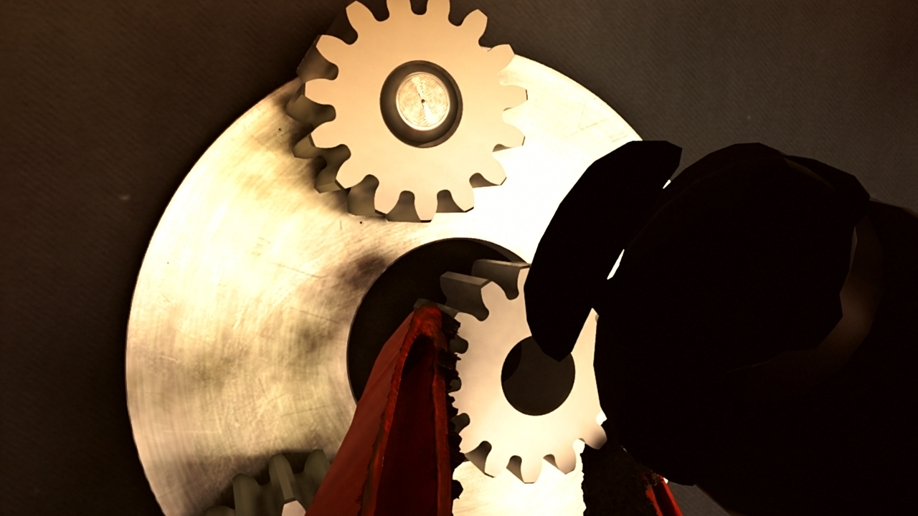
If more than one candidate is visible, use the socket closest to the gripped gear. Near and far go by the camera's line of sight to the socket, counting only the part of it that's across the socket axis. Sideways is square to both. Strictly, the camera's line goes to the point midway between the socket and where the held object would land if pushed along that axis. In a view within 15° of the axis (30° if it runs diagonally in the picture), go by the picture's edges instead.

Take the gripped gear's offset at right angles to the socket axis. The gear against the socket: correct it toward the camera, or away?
toward the camera

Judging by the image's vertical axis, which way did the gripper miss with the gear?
Up

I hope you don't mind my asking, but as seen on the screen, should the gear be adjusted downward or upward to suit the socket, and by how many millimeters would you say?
Downward, 2.8 mm

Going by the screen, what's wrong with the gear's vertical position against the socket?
It's high
